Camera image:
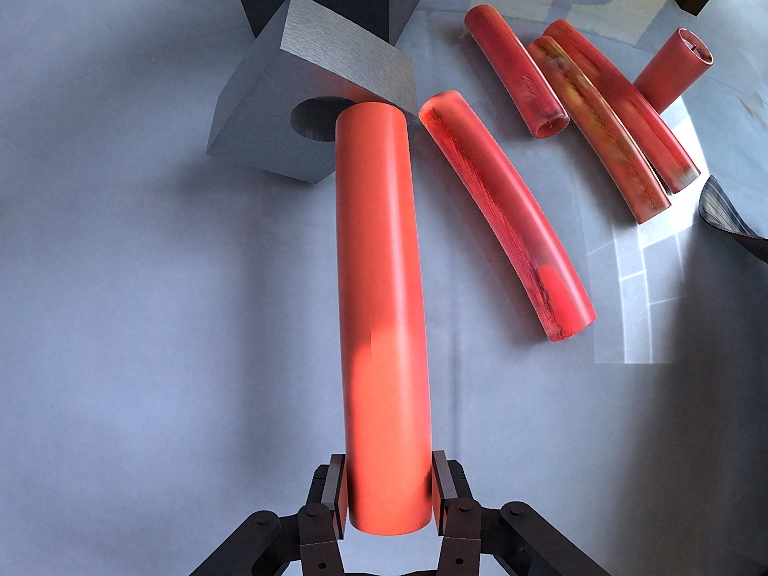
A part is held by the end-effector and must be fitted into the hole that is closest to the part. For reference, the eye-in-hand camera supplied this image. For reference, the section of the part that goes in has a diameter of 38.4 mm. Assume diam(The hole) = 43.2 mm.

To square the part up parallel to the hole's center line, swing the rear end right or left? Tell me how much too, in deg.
1° left
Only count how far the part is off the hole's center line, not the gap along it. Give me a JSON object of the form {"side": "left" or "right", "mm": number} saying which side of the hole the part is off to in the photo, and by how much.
{"side": "right", "mm": 23}
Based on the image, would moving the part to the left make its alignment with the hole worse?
No
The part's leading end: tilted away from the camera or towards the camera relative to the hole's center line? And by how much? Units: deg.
0°
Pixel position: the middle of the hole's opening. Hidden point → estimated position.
x=328, y=120
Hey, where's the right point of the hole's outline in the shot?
x=367, y=120
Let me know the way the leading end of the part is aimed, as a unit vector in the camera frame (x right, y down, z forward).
[-0.04, -0.98, 0.19]
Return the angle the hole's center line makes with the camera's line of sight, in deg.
53
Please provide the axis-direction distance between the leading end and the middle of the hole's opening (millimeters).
3
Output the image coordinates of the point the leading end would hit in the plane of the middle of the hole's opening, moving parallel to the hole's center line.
x=370, y=118
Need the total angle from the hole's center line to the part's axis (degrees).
1
